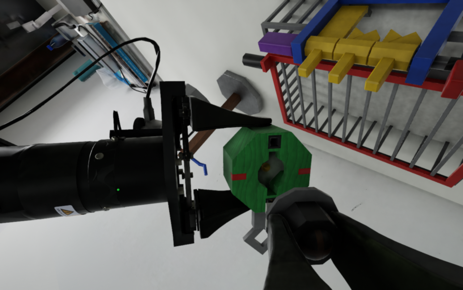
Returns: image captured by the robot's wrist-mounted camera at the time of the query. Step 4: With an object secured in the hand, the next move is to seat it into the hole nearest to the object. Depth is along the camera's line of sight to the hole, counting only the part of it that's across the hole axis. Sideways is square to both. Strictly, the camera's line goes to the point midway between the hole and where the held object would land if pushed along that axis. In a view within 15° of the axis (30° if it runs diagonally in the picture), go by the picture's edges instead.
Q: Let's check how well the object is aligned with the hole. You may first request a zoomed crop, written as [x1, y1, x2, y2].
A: [230, 130, 380, 280]
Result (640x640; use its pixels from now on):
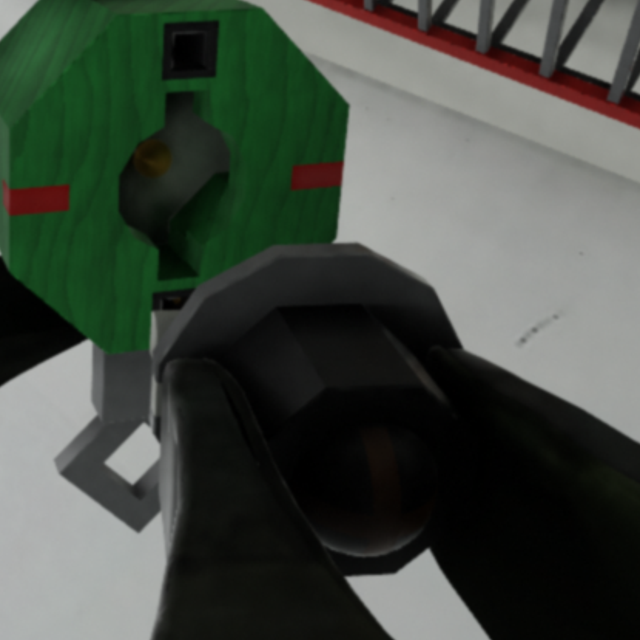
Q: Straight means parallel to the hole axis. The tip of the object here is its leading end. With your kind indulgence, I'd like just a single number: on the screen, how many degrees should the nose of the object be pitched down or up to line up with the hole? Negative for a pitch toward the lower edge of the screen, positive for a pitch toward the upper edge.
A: -9°
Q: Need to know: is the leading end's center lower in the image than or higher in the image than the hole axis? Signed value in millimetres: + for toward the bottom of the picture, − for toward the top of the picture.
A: +5.8
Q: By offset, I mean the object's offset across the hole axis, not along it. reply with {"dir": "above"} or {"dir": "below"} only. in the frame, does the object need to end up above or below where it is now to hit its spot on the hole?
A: {"dir": "above"}
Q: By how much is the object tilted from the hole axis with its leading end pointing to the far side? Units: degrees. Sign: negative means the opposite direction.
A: +4
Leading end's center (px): (267, 322)
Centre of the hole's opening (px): (182, 188)
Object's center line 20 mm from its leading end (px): (320, 414)
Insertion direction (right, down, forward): [-0.21, -0.24, 0.95]
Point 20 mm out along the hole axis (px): (231, 233)
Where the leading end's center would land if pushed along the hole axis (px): (167, 217)
